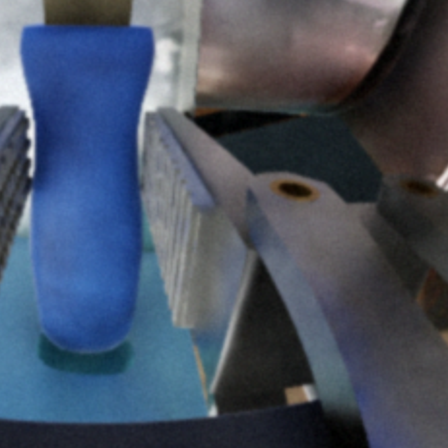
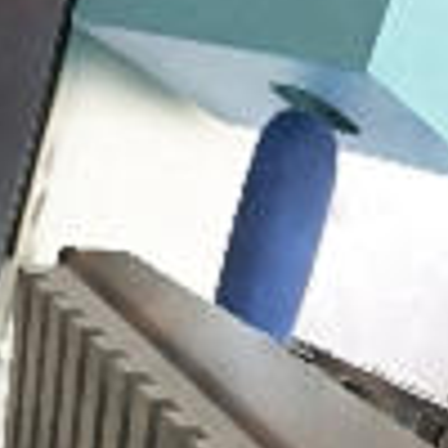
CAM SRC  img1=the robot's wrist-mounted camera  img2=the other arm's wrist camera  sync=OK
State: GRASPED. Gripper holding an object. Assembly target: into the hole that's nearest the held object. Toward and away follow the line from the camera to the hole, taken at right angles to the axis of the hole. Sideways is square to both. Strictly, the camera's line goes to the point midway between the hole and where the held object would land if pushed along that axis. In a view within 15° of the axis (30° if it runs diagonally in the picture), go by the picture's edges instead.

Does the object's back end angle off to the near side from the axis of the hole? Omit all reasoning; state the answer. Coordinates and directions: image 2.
no
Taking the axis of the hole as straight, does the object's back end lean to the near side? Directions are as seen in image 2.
no
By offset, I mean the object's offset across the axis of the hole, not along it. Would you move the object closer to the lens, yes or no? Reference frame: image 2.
Yes
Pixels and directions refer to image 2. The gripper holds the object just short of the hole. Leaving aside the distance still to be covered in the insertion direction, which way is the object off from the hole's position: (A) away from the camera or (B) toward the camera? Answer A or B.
A
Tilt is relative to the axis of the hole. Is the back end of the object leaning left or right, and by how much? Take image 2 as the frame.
Right, 5.2°
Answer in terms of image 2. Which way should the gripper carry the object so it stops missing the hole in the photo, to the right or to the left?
It should carry it to the right.
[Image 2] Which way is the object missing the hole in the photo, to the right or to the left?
It's missing it to the left.
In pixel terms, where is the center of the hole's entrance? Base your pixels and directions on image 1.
(85, 350)
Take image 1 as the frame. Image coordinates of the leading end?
(86, 344)
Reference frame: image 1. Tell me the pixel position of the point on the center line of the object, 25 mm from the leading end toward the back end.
(86, 294)
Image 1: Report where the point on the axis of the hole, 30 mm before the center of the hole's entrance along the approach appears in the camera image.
(98, 291)
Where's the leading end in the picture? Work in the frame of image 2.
(309, 113)
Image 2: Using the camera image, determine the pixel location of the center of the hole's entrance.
(316, 109)
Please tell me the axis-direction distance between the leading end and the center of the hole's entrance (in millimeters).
2 mm
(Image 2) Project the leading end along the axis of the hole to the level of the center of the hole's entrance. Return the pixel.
(310, 108)
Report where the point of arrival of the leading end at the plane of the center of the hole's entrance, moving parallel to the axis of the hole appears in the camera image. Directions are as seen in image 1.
(86, 346)
